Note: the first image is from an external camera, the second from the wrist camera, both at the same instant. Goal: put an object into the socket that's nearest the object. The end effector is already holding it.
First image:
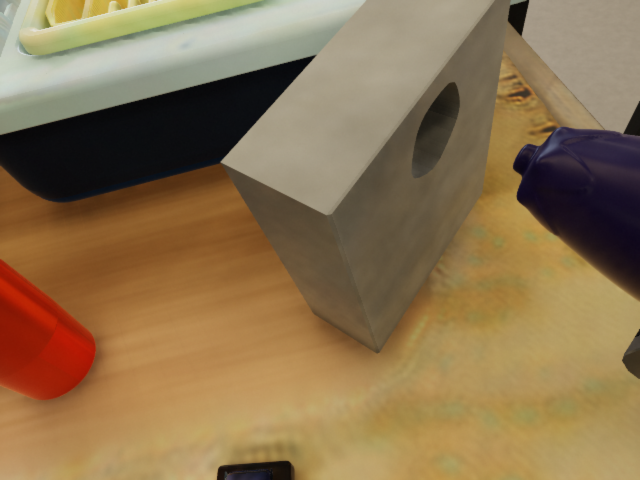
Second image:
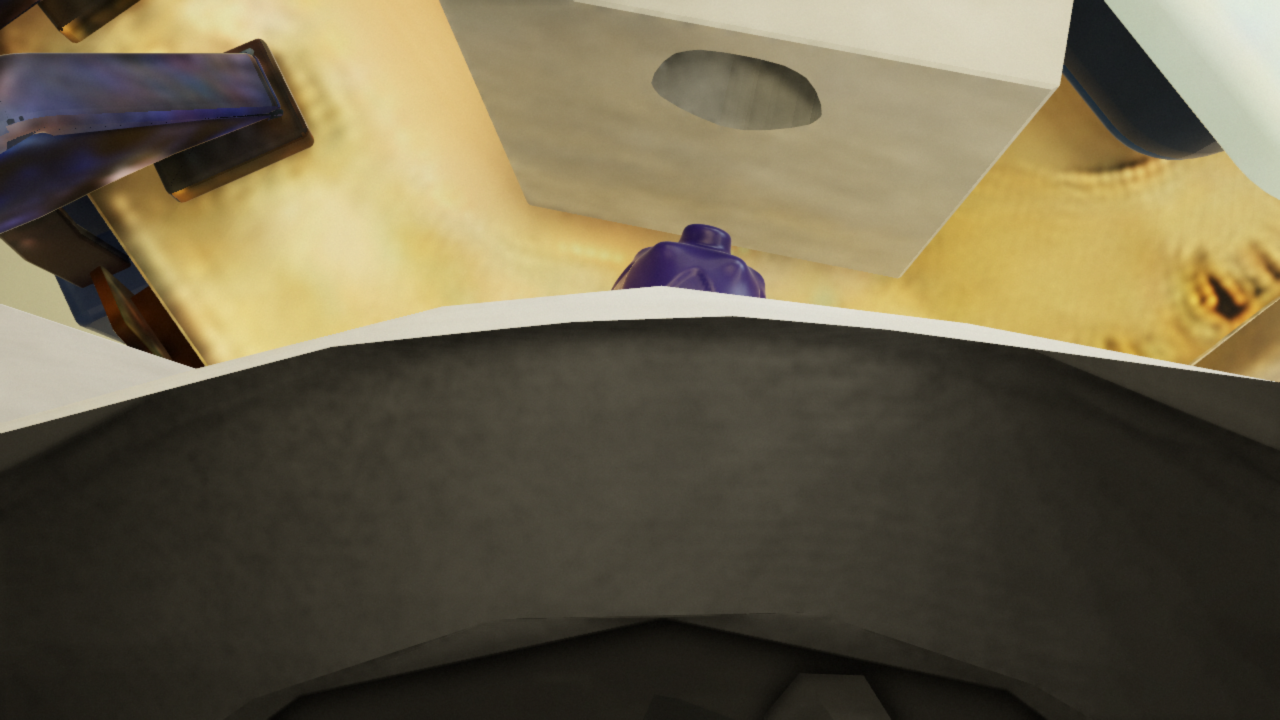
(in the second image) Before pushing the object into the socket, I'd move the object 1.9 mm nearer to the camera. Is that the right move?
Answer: No. That move goes the wrong way. Swing the object's rear end 6.4° nearer to the camera, pivoting on its leading end. Shift the object 1.9 mm further from the camera. Then slide it straight in.
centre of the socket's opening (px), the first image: (436, 132)
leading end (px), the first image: (517, 155)
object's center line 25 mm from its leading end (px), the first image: (623, 202)
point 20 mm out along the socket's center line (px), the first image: (509, 158)
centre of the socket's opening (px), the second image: (736, 93)
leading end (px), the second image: (709, 226)
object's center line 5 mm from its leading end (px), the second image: (701, 260)
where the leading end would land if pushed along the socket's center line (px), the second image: (739, 88)
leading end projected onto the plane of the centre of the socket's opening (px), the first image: (436, 127)
